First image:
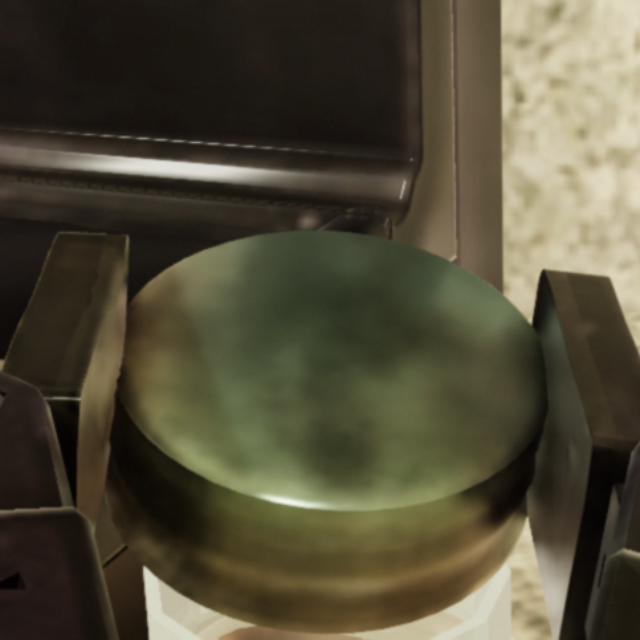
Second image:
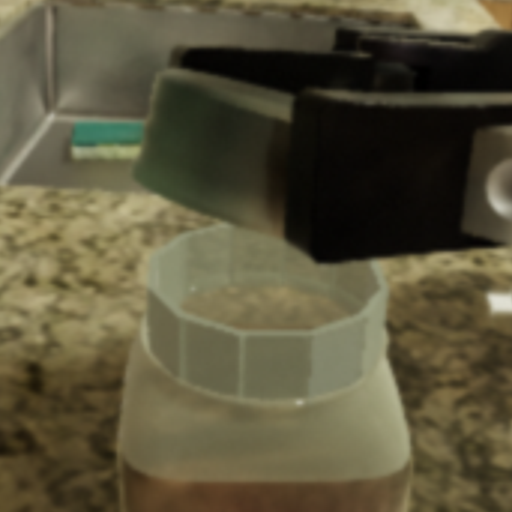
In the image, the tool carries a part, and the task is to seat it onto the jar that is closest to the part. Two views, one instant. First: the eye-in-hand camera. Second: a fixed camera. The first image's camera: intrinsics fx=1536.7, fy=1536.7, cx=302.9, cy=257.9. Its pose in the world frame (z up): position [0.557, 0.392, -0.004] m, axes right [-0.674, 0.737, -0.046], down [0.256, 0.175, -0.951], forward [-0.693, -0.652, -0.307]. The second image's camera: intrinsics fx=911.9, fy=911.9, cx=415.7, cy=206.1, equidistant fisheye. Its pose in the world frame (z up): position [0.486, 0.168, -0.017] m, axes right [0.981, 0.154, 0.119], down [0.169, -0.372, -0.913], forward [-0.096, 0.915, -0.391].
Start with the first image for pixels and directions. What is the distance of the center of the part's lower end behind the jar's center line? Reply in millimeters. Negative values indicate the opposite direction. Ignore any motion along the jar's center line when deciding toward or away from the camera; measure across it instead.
0

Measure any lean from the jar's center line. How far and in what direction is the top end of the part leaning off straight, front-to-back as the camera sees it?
17° toward the camera

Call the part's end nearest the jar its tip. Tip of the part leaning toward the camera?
No

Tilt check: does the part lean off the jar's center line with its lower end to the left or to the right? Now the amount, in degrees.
7 deg left
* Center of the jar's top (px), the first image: (323, 569)
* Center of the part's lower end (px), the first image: (317, 469)
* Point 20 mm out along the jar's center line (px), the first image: (315, 395)
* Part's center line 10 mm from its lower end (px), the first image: (325, 395)
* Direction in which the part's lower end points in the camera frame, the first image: [-0.07, 0.82, 0.56]
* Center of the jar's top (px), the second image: (266, 272)
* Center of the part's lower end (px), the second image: (271, 206)
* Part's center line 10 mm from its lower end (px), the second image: (288, 144)
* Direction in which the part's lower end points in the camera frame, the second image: [-0.28, 0.95, 0.13]
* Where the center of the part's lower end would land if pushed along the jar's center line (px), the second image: (267, 273)
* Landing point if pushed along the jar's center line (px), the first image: (321, 569)
